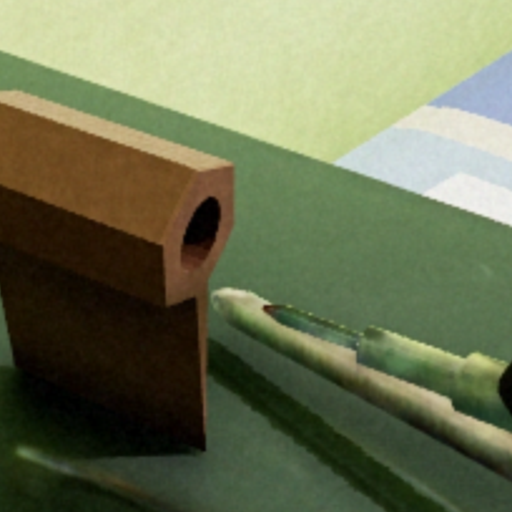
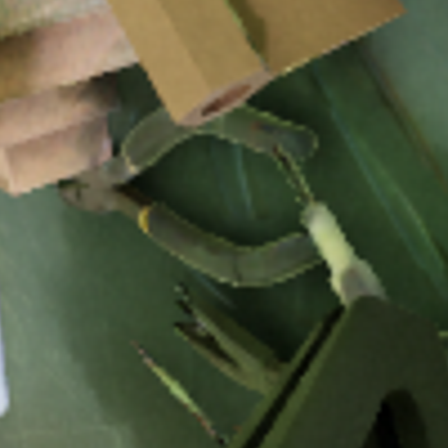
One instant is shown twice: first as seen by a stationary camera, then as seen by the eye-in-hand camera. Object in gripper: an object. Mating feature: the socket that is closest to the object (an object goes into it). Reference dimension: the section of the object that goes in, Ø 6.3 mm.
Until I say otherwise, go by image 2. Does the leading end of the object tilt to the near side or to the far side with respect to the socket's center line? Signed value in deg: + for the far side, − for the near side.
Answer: 0
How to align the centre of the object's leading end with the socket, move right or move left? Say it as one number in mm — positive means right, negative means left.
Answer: -3
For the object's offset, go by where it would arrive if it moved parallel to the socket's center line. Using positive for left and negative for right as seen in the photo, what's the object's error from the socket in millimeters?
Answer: -3 mm
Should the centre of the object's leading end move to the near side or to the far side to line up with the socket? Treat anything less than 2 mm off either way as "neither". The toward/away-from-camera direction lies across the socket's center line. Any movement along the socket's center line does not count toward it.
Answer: Near side
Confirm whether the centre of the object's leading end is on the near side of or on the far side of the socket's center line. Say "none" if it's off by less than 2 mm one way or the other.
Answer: Far side
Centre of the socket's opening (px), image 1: (200, 235)
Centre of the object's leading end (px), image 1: (263, 307)
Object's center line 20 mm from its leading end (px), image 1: (435, 370)
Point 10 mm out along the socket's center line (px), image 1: (280, 264)
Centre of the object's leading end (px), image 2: (275, 144)
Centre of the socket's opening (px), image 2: (226, 99)
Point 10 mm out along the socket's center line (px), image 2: (258, 153)
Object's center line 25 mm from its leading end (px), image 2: (353, 280)
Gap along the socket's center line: 10 mm
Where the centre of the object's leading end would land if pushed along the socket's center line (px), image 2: (245, 95)
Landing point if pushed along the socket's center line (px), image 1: (189, 278)
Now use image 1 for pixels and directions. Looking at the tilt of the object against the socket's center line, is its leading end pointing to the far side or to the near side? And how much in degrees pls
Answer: Far side, 1°
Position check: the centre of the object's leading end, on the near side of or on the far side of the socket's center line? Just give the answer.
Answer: Far side
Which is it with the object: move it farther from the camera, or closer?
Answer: Move it closer to the camera, 1 mm.
